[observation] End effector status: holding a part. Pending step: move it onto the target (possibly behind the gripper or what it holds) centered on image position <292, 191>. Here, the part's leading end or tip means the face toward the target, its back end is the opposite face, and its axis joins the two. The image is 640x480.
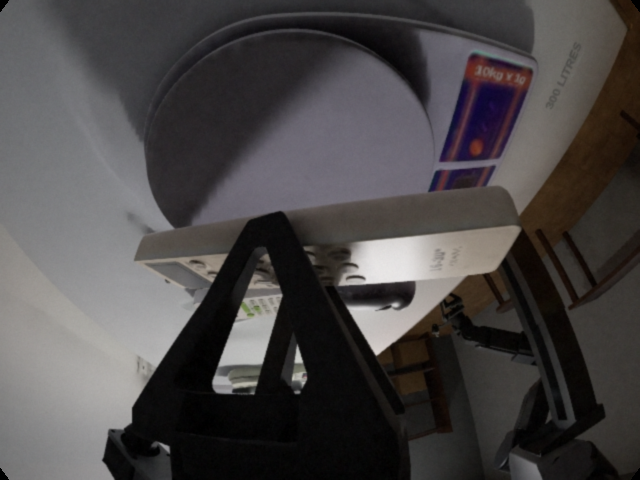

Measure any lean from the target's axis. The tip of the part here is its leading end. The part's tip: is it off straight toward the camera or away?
Toward, by 10°.
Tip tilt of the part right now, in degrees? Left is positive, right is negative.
-10°
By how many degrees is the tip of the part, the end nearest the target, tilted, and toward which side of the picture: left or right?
10° to the right
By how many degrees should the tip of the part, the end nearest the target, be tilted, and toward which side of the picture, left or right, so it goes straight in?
10° to the left
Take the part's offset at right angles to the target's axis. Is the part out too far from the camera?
Yes
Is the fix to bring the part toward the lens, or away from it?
Toward the lens, 1.6 mm.
